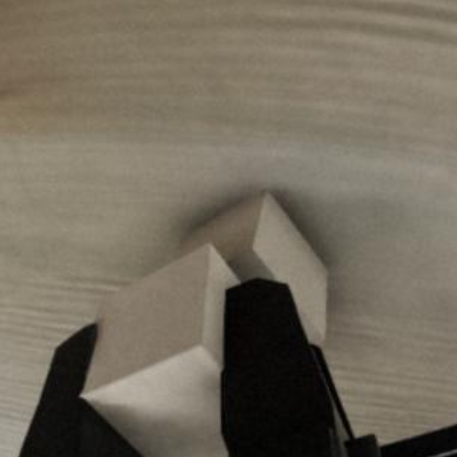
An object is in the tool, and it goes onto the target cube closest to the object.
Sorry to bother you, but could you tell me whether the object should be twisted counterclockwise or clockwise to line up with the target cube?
Counterclockwise
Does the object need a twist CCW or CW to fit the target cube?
It needs a 5.9° twist CCW.
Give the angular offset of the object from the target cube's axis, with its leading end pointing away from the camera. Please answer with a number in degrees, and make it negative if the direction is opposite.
-0.5
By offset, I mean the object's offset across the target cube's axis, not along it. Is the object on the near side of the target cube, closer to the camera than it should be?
Yes
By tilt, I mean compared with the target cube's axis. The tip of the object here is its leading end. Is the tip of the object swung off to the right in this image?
No.
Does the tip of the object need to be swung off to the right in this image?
Yes.
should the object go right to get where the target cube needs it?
yes
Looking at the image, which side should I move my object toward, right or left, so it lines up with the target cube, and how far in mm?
Right, 10.4 mm
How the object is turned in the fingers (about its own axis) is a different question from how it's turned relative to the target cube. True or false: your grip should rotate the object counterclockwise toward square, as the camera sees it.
False
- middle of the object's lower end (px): x=190, y=317
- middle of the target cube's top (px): x=238, y=322
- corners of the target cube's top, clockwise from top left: x=150, y=304, x=252, y=247, x=326, y=340, x=226, y=383
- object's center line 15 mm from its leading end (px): x=185, y=368
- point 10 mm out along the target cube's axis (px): x=231, y=352
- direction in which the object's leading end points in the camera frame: [0.07, -0.69, 0.72]
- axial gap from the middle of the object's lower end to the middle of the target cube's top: 4.9 mm
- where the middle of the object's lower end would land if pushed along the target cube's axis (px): x=195, y=303
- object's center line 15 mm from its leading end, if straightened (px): x=175, y=365
